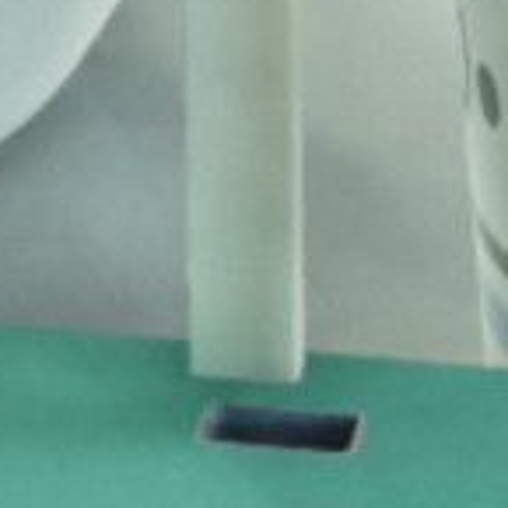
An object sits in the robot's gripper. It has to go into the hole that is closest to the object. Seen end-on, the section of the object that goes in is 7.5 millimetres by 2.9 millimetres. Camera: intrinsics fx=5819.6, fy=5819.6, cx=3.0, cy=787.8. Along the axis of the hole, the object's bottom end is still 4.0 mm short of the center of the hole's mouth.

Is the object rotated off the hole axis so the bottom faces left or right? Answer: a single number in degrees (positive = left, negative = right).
-1
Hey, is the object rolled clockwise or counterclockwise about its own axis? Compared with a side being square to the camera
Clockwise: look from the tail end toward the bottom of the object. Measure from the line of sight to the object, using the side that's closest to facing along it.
clockwise
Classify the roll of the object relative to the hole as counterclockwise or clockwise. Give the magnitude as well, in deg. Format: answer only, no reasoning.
counterclockwise, 1 degree
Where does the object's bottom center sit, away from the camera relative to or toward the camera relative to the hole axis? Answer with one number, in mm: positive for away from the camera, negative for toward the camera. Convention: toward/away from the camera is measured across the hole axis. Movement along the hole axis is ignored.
+0.8
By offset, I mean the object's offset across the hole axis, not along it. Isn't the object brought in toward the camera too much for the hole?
No
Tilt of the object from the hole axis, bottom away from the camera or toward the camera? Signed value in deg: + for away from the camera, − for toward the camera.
+6
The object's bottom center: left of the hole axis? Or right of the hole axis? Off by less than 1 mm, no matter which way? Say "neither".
left
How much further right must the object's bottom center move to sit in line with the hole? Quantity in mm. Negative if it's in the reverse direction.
+2.4
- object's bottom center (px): x=245, y=367
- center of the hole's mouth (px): x=280, y=427
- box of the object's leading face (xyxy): [187, 351, 303, 383]
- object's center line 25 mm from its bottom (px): x=244, y=37
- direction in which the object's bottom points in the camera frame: [0.03, 0.79, 0.61]
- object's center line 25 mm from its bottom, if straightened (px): x=253, y=18
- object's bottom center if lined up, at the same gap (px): x=281, y=373
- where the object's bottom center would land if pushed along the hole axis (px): x=244, y=421
